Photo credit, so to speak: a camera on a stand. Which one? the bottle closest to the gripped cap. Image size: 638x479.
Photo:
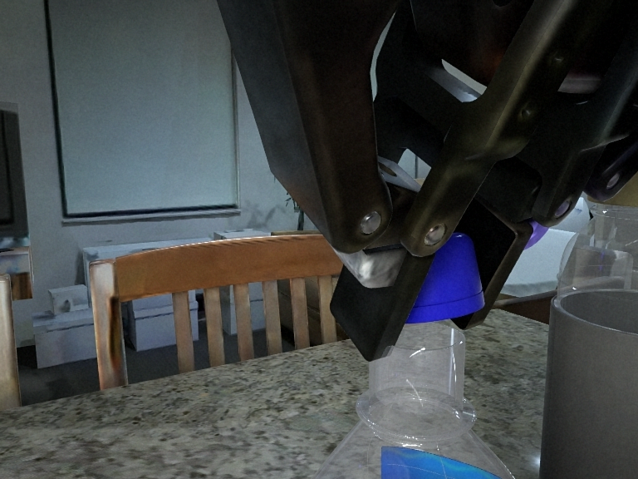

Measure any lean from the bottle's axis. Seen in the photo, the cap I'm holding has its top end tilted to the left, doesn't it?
Yes

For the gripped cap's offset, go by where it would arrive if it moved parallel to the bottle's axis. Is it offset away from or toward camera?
Away

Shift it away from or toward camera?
Toward

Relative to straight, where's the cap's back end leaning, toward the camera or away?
It's leaning away from the camera.

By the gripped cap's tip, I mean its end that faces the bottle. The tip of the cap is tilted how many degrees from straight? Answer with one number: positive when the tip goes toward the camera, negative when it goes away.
+6.2°

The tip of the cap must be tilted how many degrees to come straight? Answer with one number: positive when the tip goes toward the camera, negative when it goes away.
-6.2°

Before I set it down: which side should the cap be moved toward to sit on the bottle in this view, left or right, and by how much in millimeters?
Left, 2.8 millimeters

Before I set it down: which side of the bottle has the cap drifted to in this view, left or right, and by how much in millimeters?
Right, 2.8 millimeters
